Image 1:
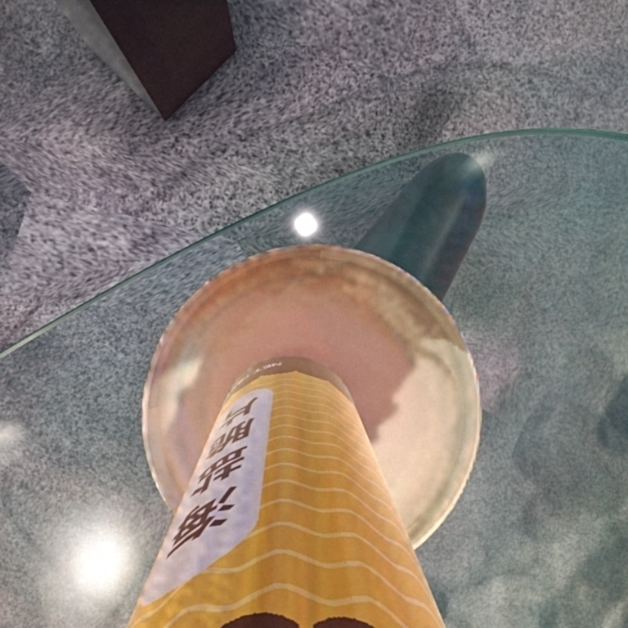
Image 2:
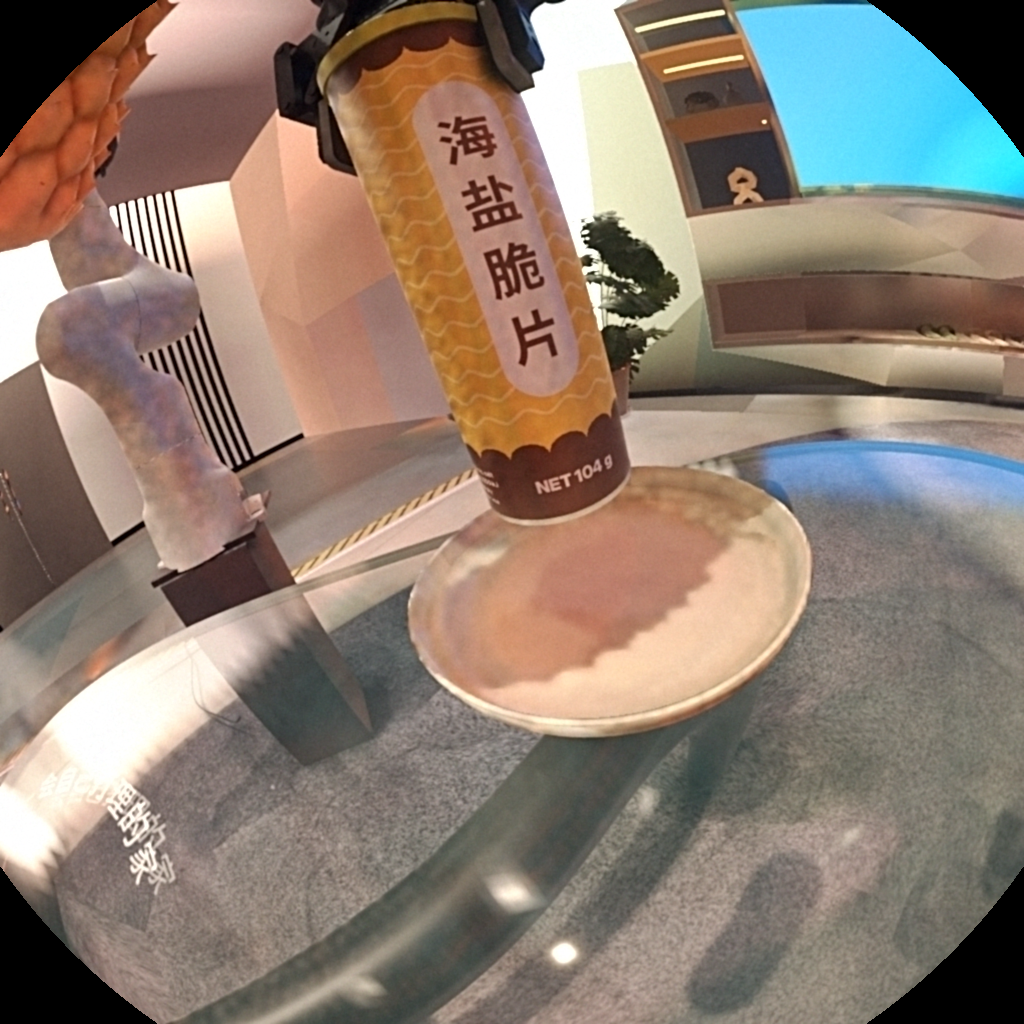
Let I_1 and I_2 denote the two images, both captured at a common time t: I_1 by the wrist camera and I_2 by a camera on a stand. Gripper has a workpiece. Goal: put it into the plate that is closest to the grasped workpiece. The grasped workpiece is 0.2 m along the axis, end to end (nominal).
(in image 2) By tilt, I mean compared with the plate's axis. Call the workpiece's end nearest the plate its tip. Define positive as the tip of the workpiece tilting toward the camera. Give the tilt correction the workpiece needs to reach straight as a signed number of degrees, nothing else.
7

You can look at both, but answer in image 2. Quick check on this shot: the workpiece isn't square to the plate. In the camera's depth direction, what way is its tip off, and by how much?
Away from the camera, 7°

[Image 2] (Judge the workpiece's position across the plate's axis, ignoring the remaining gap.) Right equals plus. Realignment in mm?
13.2 mm

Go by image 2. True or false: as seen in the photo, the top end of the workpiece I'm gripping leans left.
True

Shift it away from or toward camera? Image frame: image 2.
Toward
